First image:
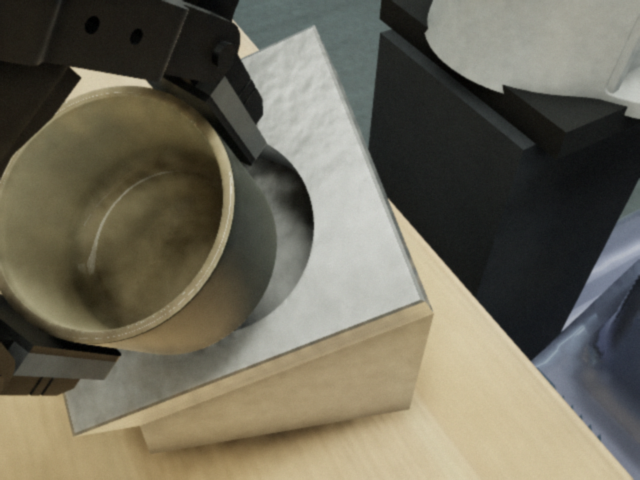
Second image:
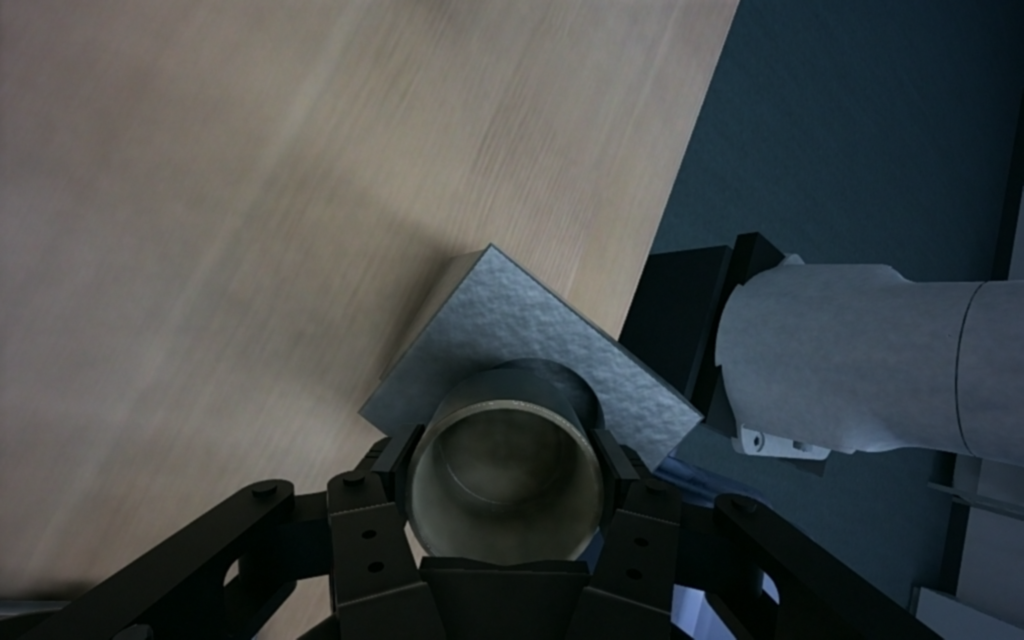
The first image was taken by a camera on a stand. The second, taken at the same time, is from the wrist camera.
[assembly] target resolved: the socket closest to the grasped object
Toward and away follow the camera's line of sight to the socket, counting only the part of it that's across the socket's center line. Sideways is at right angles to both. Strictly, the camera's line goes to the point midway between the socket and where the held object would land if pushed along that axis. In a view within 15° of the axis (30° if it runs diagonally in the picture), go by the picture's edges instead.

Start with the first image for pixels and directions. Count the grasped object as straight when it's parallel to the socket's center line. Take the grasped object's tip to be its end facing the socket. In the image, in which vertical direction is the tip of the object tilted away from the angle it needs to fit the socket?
Down
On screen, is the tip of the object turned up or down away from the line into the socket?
down
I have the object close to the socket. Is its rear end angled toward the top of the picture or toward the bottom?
Top
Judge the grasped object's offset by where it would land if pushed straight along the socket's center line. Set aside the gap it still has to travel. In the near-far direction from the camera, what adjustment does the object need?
Move it nearer the camera.
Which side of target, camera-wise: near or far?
Far.
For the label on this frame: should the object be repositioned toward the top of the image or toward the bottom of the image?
Top
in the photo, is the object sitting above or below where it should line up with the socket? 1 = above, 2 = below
2
